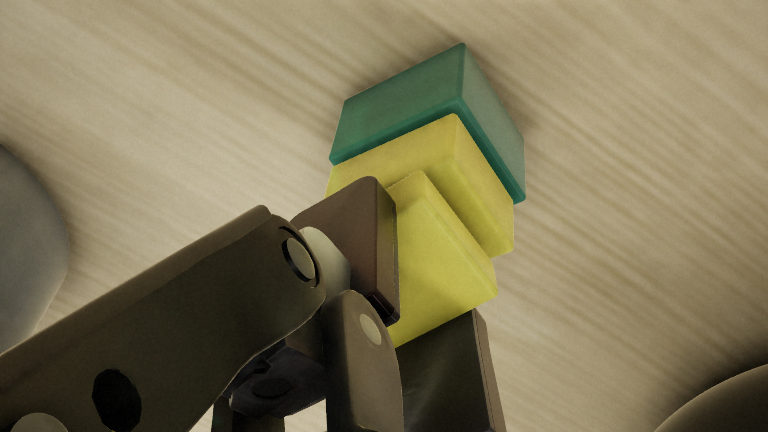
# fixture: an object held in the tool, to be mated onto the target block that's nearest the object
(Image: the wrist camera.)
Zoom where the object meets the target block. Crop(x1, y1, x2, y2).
crop(260, 60, 630, 430)
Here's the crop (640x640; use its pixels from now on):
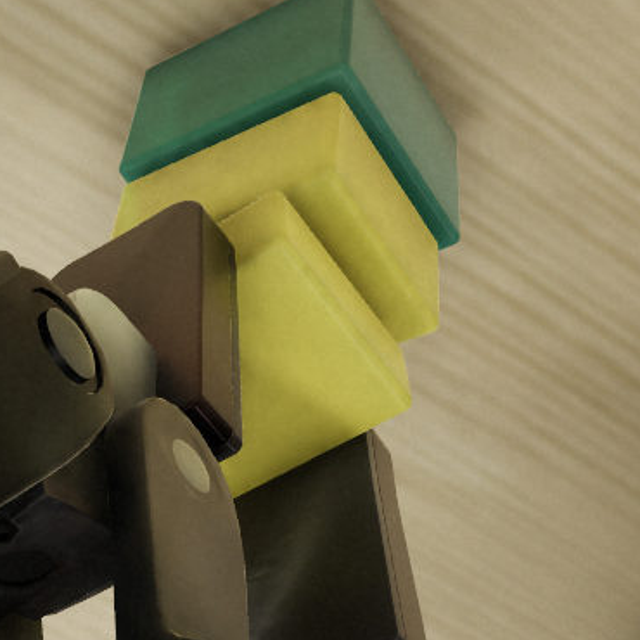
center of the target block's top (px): (270, 300)
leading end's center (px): (227, 335)
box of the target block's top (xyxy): [97, 169, 443, 411]
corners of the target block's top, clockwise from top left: (97, 267), (331, 169), (443, 333), (219, 411)
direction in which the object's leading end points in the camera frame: [-0.01, -0.55, 0.83]
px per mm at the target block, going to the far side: 6.0
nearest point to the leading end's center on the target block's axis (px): (266, 339)
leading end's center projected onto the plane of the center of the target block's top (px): (233, 296)
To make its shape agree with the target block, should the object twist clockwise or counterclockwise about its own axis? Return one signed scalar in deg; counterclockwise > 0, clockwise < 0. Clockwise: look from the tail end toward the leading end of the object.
-2
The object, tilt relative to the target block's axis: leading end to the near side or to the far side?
far side
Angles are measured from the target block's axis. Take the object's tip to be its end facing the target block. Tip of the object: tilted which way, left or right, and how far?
6° to the left
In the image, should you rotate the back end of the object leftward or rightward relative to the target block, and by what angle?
Leftward, 6°
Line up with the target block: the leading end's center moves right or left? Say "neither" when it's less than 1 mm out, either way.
right
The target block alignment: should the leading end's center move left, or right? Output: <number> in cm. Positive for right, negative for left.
0.45
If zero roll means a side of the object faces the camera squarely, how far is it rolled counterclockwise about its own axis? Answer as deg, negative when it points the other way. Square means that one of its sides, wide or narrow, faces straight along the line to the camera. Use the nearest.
32
